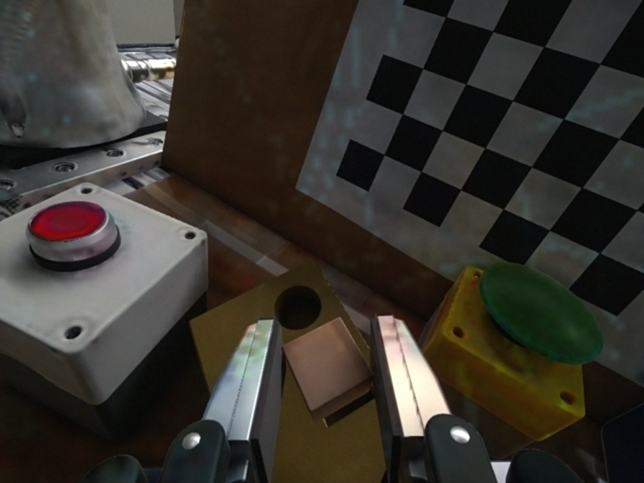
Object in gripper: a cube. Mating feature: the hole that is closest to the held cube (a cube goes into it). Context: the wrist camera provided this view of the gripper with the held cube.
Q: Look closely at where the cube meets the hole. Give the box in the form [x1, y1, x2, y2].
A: [280, 303, 460, 483]
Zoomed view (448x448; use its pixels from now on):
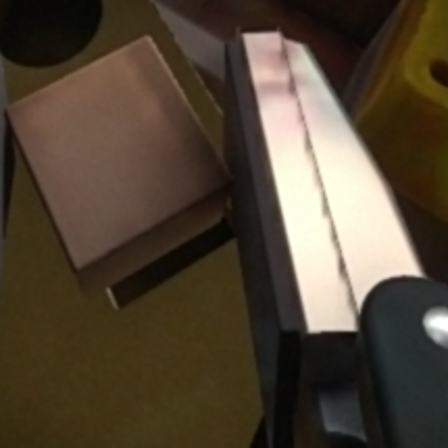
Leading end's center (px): (119,187)
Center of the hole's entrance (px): (145,202)
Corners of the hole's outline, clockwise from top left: (52,175), (169,107), (243,232), (116,311)
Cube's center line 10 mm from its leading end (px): (117,166)
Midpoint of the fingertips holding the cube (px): (116,84)
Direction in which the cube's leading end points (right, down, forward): [0.04, 0.59, 0.81]
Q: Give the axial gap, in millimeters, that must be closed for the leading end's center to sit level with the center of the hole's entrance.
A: Hard to tell when looking along the axis: roughly 10 to 24 mm. A side view would settle it.
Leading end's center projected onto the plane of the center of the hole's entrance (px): (132,221)
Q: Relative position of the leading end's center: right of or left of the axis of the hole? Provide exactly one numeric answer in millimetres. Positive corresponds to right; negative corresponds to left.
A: -2
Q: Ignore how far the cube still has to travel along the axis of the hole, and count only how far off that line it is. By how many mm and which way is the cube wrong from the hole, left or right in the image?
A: 2 mm left
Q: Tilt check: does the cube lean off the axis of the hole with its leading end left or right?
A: Left
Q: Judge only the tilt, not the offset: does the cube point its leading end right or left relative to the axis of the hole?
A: Left
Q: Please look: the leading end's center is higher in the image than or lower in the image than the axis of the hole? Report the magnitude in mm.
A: 3 mm lower
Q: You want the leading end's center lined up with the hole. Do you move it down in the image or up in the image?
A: Up
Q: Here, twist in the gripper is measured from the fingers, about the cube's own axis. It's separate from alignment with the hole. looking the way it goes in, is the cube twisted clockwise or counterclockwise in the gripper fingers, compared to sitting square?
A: counterclockwise
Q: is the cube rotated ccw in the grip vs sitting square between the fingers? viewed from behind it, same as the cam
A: yes
